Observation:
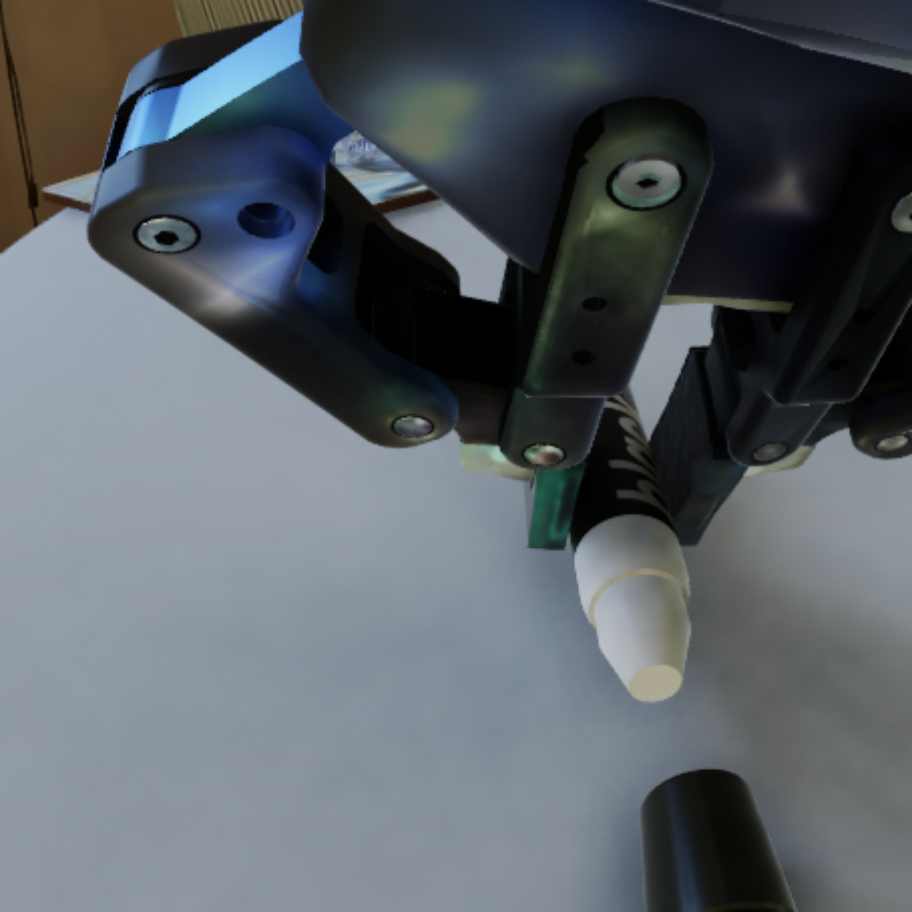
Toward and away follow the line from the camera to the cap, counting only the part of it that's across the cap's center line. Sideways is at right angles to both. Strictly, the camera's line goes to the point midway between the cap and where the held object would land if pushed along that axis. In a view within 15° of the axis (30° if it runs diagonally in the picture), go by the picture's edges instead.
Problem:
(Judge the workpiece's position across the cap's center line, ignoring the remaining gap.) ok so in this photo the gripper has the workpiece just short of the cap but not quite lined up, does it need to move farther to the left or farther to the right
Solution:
farther to the right

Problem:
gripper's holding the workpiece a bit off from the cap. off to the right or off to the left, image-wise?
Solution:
to the left

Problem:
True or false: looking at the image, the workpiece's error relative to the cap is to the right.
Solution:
False

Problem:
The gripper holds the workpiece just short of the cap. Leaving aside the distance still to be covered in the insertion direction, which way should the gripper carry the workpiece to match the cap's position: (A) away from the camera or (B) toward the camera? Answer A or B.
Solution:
A

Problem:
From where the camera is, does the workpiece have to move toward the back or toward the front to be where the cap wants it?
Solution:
back

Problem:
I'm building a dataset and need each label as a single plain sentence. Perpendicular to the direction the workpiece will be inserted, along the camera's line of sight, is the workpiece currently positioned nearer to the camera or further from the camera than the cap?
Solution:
It is positioned nearer to the camera.

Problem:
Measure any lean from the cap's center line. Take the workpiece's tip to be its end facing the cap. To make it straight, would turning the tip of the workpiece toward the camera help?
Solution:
Yes

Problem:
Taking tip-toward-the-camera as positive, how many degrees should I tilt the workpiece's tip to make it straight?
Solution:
2 degrees

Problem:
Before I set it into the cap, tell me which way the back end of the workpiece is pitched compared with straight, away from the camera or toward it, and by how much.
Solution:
Toward the camera by 2°
